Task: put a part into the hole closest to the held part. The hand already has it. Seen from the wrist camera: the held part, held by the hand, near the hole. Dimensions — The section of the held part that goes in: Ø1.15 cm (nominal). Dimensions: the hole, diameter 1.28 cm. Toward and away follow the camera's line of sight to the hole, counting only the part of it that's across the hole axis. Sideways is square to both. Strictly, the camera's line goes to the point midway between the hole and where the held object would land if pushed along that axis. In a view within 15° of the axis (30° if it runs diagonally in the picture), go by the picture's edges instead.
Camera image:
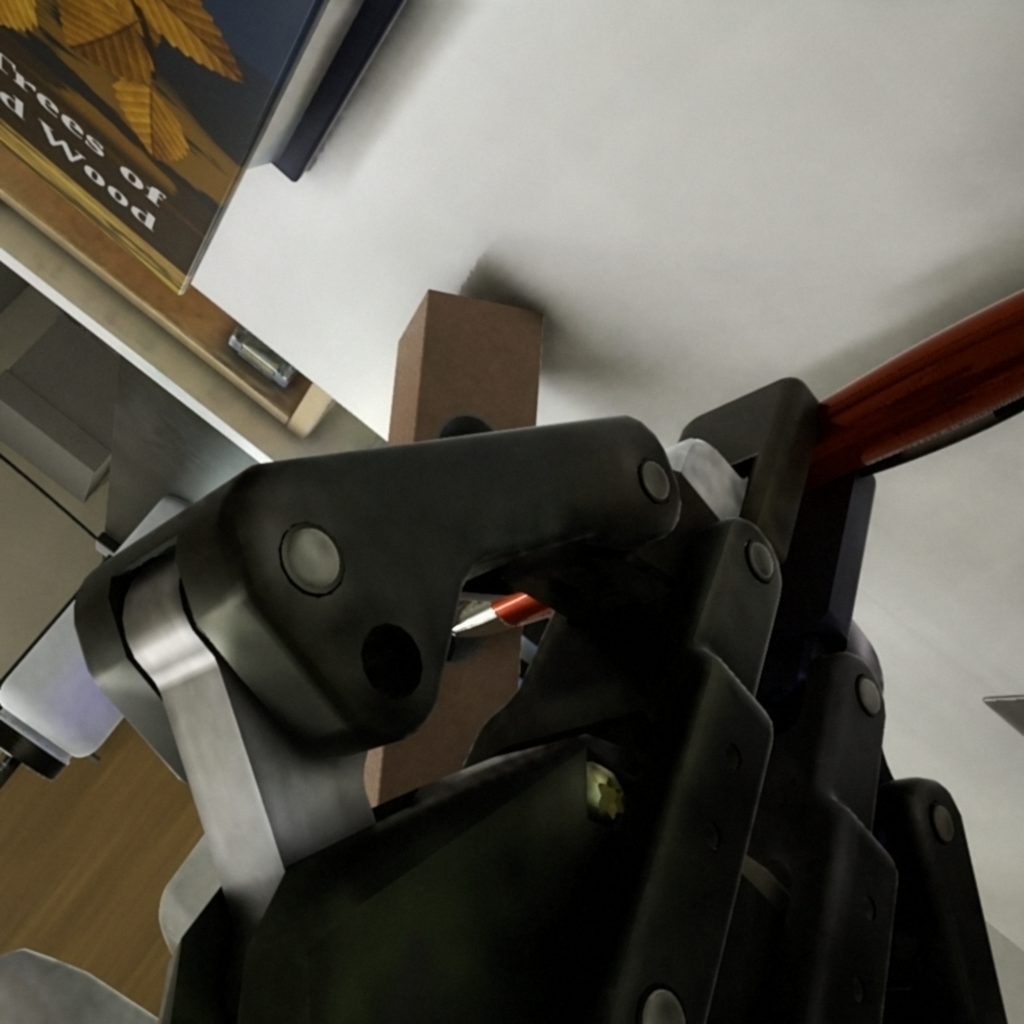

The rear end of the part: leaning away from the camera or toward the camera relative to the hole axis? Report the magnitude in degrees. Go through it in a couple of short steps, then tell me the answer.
If it were straight, the part would be seen about 17° from end-on
It's seen about 47° from end-on
Its rear end leans 47 - 17 = 30° away from the camera, so its leading end points toward the camera
So: 30° away
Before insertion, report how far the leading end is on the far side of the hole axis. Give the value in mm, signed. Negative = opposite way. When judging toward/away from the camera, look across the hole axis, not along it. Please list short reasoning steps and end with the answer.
Leading end at x=454, y=627, hole at x=452, y=629
Gap along the axis ≈ 3.7 mm
Pushed straight in, it lands at x=449, y=630
Its miss has a component of 2.8 px toward the camera
Scale that way ≈ 4.86 px/mm
Offset = 2.8 / 4.86 = 0.6 mm
So: -0.6
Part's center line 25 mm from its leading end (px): x=544, y=581
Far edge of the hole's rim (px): x=479, y=615
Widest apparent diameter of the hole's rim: 64 px
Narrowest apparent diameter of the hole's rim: 61 px
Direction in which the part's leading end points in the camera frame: [-0.68, 0.40, 0.61]
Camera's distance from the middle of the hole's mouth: 22.0 cm
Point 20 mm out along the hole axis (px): x=481, y=614
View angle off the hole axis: 17°
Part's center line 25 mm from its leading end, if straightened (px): x=492, y=608
